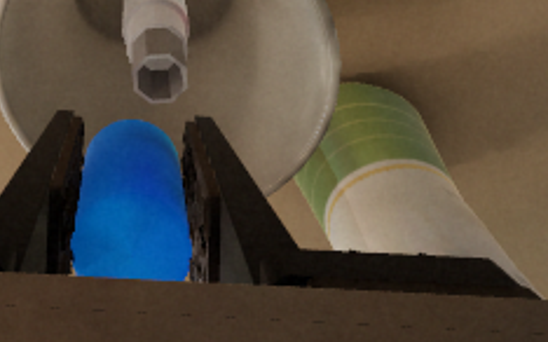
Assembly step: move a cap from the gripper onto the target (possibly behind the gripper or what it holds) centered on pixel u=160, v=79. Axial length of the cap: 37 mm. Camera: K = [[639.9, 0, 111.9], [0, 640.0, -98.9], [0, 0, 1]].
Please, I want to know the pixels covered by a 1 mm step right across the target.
3.1
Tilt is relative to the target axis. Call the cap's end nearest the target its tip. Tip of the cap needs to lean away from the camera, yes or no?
No
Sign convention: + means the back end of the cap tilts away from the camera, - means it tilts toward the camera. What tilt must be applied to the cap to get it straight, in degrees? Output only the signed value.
+11
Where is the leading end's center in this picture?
(131, 165)
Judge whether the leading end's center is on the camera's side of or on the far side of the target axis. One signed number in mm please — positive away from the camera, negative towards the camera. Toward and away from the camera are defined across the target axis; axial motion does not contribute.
-3.7
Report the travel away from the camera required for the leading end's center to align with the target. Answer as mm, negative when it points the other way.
3.7
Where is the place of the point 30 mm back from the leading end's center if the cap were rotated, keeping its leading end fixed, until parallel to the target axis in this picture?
(131, 259)
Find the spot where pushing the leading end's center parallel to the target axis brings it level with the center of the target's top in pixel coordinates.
(131, 69)
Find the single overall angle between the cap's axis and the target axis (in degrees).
11°
